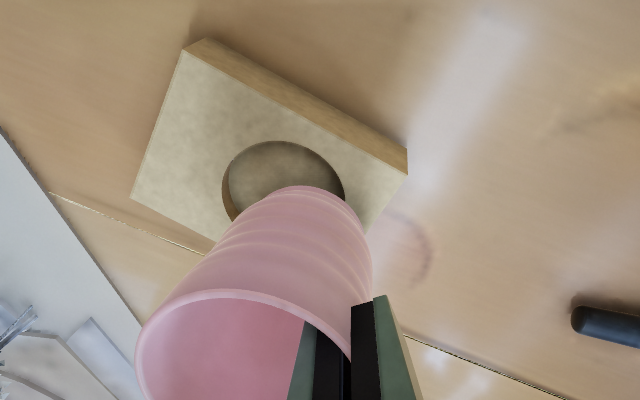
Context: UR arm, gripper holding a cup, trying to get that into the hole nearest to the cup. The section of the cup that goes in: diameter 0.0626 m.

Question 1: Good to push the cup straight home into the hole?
No. Swing the cup's rear end 2 degrees farther from the camera, pivoting on its leading end. Move the cup 18.2 mm left and 11.8 mm closer to the camera. Then push it straight in.
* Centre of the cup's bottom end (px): [306, 237]
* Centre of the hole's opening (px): [282, 199]
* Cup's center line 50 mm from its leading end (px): [283, 298]
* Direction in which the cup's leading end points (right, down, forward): [0.17, -0.43, 0.89]
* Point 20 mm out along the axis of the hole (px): [273, 220]
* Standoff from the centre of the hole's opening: 6.8 mm
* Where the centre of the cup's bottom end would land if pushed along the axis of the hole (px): [308, 230]
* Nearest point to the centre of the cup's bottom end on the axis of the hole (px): [279, 206]
